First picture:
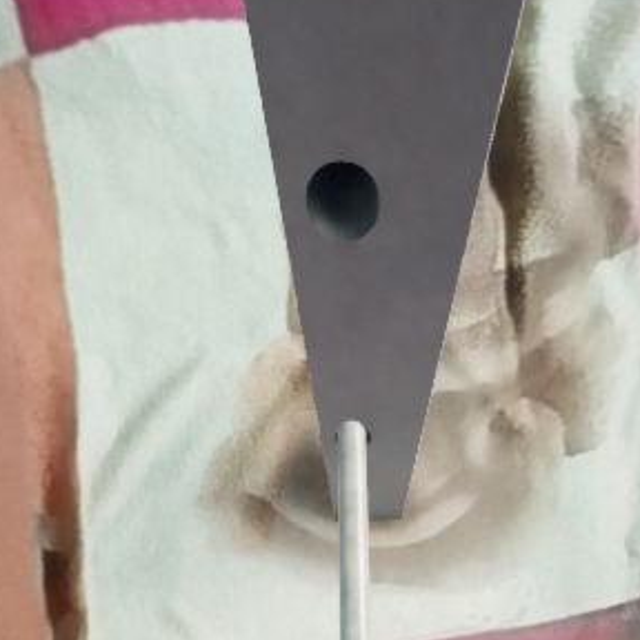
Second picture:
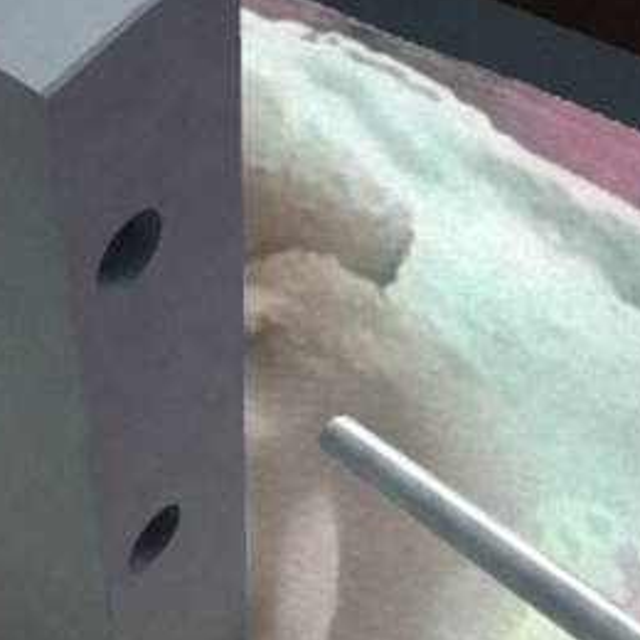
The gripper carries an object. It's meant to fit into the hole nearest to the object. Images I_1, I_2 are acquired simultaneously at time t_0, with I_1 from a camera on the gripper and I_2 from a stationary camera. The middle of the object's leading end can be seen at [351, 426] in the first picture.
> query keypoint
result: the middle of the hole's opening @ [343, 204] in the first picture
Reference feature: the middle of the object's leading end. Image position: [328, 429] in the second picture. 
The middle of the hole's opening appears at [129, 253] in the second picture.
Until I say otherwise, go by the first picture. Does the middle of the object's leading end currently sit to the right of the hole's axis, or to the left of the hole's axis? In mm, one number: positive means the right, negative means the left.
0.1
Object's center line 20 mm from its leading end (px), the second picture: [484, 541]
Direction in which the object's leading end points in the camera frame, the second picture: [-0.79, -0.55, 0.28]
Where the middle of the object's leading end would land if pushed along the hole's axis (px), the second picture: [134, 305]
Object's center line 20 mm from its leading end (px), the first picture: [353, 550]
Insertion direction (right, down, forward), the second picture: [-0.80, -0.49, 0.34]
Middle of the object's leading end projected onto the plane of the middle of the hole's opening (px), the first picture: [345, 265]
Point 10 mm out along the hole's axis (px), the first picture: [345, 275]
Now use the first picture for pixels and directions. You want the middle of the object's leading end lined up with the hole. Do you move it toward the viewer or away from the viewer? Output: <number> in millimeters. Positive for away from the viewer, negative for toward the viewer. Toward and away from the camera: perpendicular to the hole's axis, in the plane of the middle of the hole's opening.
-9.2
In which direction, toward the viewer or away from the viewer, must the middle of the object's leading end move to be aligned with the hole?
Toward
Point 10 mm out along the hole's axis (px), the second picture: [204, 300]
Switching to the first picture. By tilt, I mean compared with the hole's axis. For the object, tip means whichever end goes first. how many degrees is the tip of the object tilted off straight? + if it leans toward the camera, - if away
+5°
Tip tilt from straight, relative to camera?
5° toward the camera.
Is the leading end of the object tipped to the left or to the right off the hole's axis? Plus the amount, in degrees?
Right, 1°
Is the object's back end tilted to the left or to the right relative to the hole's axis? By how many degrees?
Left, 1°
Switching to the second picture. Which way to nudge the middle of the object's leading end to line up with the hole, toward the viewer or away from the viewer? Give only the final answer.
Toward
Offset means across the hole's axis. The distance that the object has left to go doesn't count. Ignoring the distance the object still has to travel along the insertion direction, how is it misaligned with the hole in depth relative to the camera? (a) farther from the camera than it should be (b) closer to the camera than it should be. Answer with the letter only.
a
